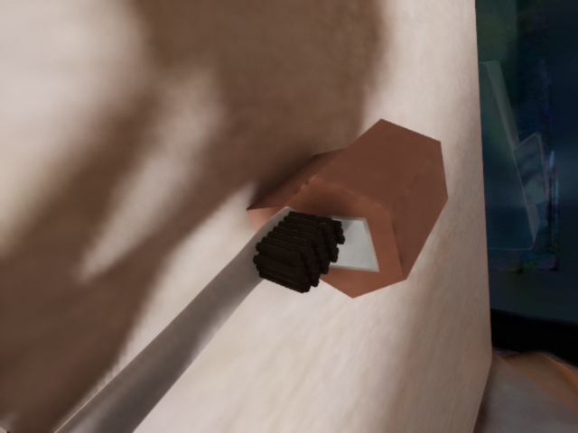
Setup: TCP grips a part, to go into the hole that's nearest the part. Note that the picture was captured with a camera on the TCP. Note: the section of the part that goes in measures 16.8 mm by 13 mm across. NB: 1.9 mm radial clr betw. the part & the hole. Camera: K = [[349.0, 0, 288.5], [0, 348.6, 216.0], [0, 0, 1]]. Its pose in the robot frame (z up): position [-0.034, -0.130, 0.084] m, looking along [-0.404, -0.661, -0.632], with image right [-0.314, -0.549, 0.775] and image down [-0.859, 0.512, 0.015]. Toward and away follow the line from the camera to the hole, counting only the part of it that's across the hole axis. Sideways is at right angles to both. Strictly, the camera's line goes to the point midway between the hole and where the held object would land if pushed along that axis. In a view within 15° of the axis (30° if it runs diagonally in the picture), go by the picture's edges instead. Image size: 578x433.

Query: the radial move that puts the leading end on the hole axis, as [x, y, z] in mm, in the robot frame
[-9.8, 0.0, -0.2]
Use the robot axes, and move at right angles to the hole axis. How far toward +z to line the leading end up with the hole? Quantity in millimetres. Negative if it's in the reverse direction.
0
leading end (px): (319, 221)
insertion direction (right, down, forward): [0.55, -0.51, 0.66]
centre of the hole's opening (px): (335, 243)
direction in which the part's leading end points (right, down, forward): [0.59, -0.57, 0.57]
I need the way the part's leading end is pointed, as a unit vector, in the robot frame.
[0.08, -0.99, 0.08]
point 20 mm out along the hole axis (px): (298, 288)
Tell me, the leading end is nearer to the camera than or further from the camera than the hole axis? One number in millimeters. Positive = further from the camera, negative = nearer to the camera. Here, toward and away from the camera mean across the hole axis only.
-7
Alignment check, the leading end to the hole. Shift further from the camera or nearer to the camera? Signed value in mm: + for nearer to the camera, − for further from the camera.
-7
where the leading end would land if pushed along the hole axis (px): (326, 213)
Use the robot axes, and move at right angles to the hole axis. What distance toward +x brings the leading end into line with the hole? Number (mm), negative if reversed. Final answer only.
-10
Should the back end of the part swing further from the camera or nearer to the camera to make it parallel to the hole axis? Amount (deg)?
nearer, 7°
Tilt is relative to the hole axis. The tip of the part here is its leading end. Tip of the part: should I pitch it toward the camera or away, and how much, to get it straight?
Away, 7°
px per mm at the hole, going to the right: 3.5
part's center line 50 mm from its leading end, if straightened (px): (174, 374)
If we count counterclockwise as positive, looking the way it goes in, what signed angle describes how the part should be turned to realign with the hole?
7°
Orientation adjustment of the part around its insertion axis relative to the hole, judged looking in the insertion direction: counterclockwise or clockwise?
counterclockwise
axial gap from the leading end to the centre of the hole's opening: 4 mm
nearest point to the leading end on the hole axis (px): (328, 251)
